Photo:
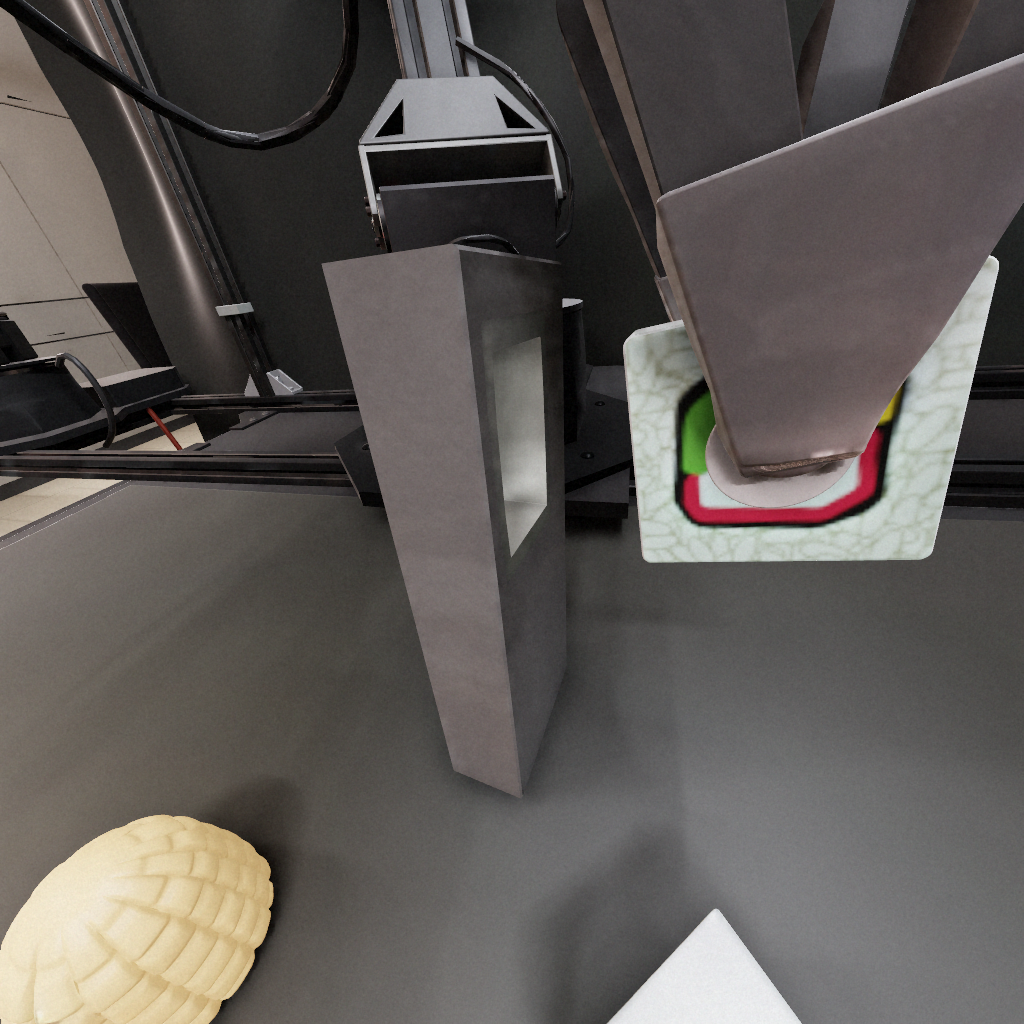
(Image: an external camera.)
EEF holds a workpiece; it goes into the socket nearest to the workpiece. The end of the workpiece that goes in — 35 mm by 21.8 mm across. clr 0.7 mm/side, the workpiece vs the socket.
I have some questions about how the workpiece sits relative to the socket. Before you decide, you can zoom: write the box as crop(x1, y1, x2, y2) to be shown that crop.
crop(350, 10, 970, 630)
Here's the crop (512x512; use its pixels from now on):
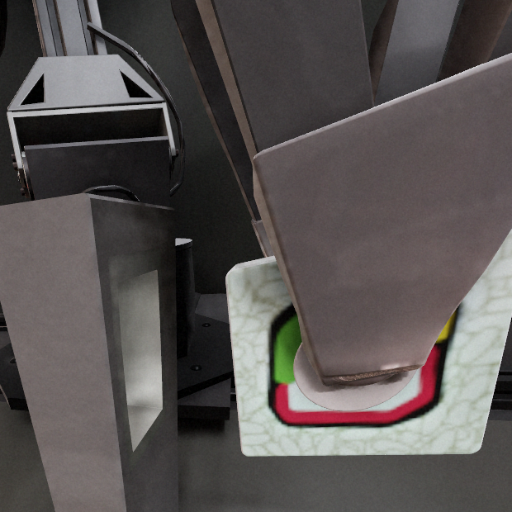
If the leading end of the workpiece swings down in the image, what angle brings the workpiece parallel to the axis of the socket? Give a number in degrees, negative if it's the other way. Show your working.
Leading end at (236, 357)
30 mm back along its center line: (417, 336)
If it were straight, that would be at (416, 367)
The difference has a component of 31.9 px up in the image
At about 6.02 px/mm, that's 31.9 / 6.02 = 5.3 mm
Its tail end leans asin(5.3 / 30) = 10° that way, so its leading end points down in the image
So: -10
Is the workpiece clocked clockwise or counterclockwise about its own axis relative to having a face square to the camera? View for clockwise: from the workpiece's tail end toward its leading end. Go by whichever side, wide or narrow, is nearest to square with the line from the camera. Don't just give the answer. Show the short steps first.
Across its leading end, its midline runs from (228, 267) to (242, 432)
Square to the camera, that would run from (229, 269) to (242, 439)
So it's rolled about 16° counterclockwise
So: counterclockwise
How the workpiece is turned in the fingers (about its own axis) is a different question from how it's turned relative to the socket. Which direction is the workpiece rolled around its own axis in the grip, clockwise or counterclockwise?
counterclockwise
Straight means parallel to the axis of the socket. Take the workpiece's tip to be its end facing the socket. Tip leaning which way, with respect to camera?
Toward the camera.
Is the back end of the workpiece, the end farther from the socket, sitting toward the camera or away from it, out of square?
Away from it
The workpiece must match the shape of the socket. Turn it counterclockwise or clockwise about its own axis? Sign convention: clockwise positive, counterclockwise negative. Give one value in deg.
-3
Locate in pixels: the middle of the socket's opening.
(145, 360)
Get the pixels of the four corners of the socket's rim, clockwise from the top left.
(115, 283), (158, 269), (162, 408), (131, 454)
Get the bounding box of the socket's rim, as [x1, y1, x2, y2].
[115, 269, 162, 454]
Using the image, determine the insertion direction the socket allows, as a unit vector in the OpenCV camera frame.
[-0.92, -0.12, 0.37]
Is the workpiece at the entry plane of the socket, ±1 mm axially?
no
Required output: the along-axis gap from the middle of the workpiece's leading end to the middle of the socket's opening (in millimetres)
19.8 mm
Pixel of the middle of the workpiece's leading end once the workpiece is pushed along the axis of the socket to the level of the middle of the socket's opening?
(146, 353)
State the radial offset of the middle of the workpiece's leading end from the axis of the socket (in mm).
1.9 mm
